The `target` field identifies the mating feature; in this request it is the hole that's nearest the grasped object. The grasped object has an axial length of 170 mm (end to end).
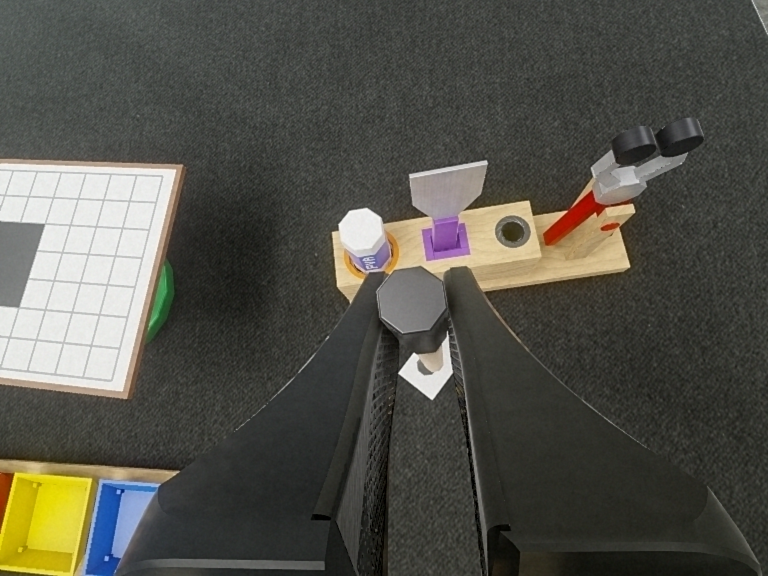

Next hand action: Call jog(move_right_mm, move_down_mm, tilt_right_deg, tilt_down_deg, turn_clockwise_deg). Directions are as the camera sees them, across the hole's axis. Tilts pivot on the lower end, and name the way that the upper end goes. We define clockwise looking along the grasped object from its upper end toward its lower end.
jog(-4.8, -0.7, 1, 0, 0)
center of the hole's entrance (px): [426, 365]
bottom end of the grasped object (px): [434, 362]
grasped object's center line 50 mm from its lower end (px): [431, 355]
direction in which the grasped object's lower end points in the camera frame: [0.14, 0.24, 0.96]
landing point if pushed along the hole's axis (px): [434, 366]
